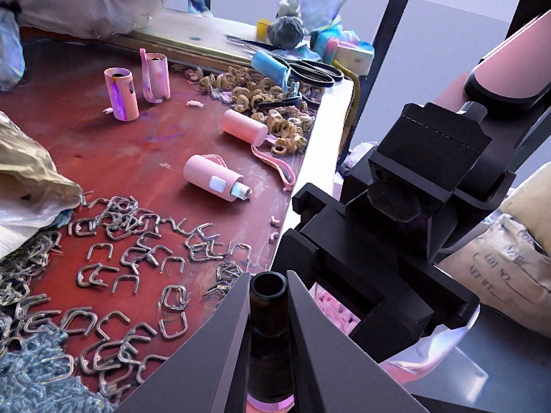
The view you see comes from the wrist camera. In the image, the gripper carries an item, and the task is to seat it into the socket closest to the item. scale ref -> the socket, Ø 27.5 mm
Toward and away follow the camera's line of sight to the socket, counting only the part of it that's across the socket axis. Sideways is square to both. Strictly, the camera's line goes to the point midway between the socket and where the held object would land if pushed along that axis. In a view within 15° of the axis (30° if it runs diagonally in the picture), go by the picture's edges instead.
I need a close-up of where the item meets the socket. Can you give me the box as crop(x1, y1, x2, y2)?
crop(180, 223, 370, 413)
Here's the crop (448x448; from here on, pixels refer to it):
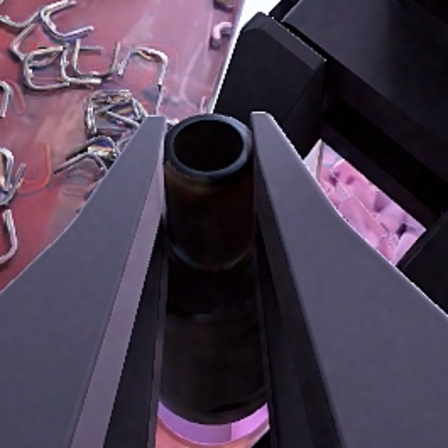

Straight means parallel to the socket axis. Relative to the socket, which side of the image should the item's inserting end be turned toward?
Left

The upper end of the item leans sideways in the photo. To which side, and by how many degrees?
Left, 15°

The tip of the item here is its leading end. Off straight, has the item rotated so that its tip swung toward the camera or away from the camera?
Toward the camera
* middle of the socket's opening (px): [212, 356]
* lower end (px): [214, 347]
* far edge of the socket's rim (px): [245, 291]
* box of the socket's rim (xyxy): [140, 281, 283, 442]
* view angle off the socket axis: 17 degrees
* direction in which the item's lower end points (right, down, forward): [0.01, 0.86, 0.51]
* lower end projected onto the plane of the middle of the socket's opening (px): [210, 355]
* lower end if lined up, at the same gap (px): [216, 348]
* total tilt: 17 degrees
